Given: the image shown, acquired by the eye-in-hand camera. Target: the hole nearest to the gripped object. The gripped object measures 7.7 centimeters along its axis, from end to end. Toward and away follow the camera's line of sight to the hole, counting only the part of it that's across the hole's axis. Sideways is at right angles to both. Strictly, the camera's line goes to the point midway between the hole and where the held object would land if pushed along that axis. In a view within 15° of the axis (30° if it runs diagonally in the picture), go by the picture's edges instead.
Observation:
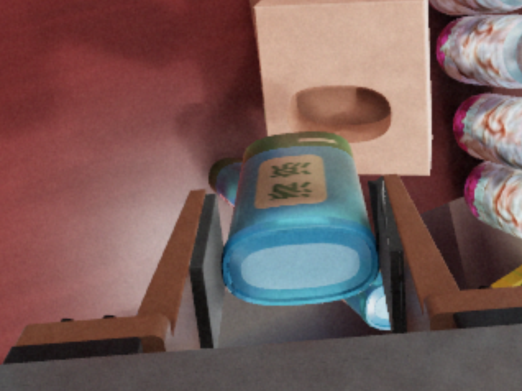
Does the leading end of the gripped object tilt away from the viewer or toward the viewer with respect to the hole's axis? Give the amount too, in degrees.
away, 9 degrees
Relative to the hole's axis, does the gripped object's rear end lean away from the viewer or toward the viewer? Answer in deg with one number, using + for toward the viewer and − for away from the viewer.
9
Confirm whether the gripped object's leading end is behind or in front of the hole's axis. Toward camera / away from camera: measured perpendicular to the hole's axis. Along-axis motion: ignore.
behind
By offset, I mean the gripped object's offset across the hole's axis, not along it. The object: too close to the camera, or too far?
Too far
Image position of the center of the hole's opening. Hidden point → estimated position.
[338, 114]
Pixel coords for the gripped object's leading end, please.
[298, 160]
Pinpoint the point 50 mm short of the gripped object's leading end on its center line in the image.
[299, 220]
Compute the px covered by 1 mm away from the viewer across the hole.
2.3
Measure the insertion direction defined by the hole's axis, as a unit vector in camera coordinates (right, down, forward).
[0.20, -0.30, 0.93]
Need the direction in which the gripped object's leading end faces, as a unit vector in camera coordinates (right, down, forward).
[0.00, -0.23, 0.97]
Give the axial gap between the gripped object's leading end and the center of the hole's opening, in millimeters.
37.8 mm
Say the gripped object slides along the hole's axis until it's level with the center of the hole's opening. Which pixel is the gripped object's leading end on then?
[316, 121]
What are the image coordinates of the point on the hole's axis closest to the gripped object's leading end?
[322, 152]
